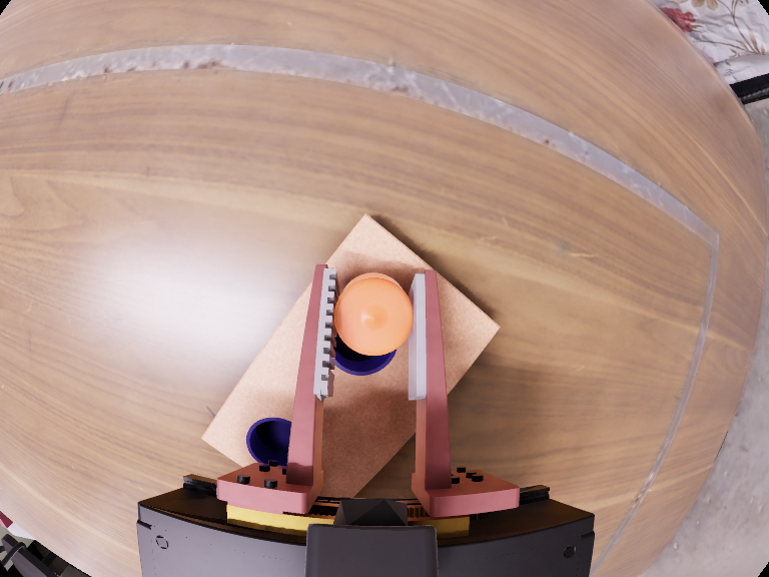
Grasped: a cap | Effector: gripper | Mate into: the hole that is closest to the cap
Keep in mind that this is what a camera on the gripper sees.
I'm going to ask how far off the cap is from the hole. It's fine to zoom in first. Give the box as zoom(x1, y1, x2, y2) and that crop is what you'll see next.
zoom(290, 170, 500, 380)
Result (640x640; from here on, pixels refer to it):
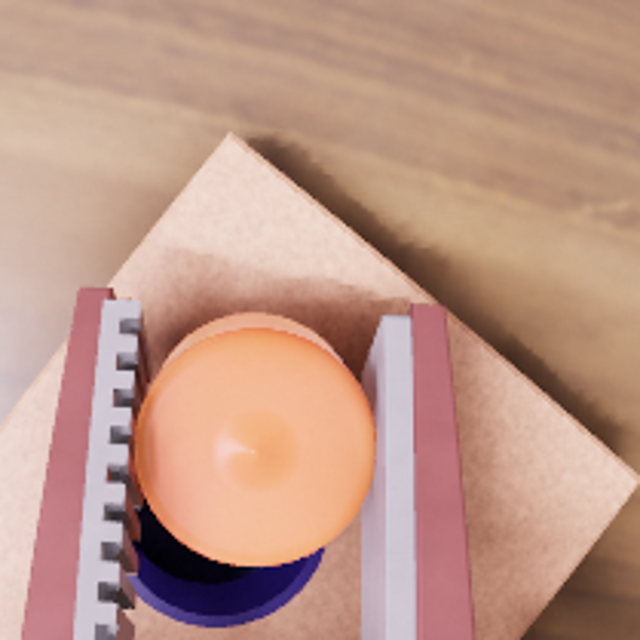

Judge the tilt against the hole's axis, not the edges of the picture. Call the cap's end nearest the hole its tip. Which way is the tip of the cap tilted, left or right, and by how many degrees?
Right, 5 degrees

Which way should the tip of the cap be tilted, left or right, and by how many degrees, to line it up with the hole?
Left, 5 degrees

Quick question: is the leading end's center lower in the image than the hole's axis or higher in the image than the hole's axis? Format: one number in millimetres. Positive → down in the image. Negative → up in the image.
-15.6

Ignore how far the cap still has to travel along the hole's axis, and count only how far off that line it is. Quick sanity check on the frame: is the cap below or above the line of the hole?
Above

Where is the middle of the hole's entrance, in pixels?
[218, 522]

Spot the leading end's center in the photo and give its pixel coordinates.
[253, 416]

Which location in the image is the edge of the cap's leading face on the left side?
[150, 416]

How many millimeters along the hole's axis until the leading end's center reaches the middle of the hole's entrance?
Unclear when looking along the axis: probably 0 to 13 mm. A side view would settle it.

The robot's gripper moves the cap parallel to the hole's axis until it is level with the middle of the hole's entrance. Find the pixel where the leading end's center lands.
[249, 410]
